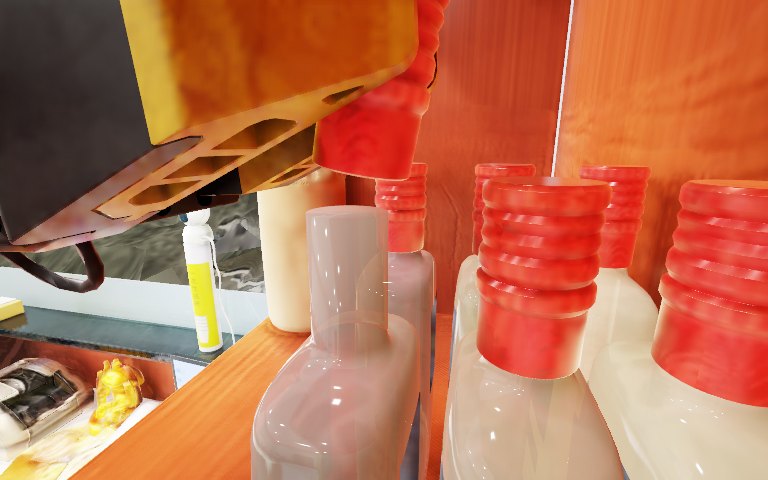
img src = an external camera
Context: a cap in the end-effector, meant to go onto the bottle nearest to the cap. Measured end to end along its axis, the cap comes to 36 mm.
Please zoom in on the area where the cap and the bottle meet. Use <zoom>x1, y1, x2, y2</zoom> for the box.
<zoom>300, 50, 510, 260</zoom>
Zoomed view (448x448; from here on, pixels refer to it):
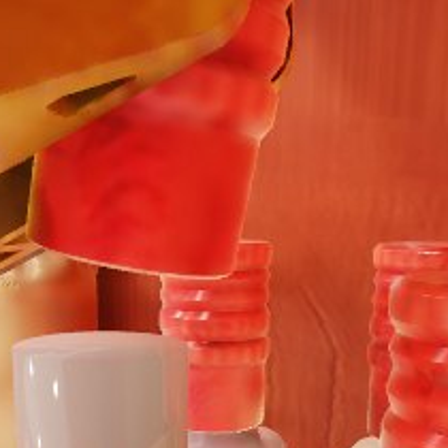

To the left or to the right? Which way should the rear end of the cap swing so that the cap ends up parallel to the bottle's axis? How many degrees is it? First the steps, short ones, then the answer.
Bottom at (130, 257)
10 mm back along its center line: (146, 153)
If it were straight, that would be at (128, 151)
The difference has a component of 18.2 px to the right
At about 10.43 px/mm, that's 18.2 / 10.43 = 1.7 mm
Its rear end leans asin(1.7 / 10) = 10° that way, so its bottom points to the left
=> 10 degrees left

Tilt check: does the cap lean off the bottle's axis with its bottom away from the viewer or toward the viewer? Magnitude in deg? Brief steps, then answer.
If it were straight, the cap would be seen about 87° from end-on
It's seen about 83° from end-on
Its rear end leans 87 - 83 = 4° toward the viewer, so its bottom points away from the viewer
=> 4 degrees away

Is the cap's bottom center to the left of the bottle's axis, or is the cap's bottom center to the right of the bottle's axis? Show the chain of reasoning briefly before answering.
Bottom at (130, 257), bottle at (101, 344)
Gap along the axis ≈ 9.1 mm
Pushed straight on, it lands at (132, 347)
Its miss has a component of 30.7 px to the right
Scale that way ≈ 9.66 px/mm
Offset = 30.7 / 9.66 = 3.2 mm
=> right

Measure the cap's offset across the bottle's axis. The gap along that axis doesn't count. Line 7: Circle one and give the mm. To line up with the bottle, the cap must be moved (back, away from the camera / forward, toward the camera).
Back, away from the camera, 2.1 mm

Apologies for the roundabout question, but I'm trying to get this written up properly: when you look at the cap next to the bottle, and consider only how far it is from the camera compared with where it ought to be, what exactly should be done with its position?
Move it farther from the camera
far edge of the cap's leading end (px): (129, 245)
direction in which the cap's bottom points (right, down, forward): [-0.18, 0.94, 0.30]
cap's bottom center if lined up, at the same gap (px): (98, 256)
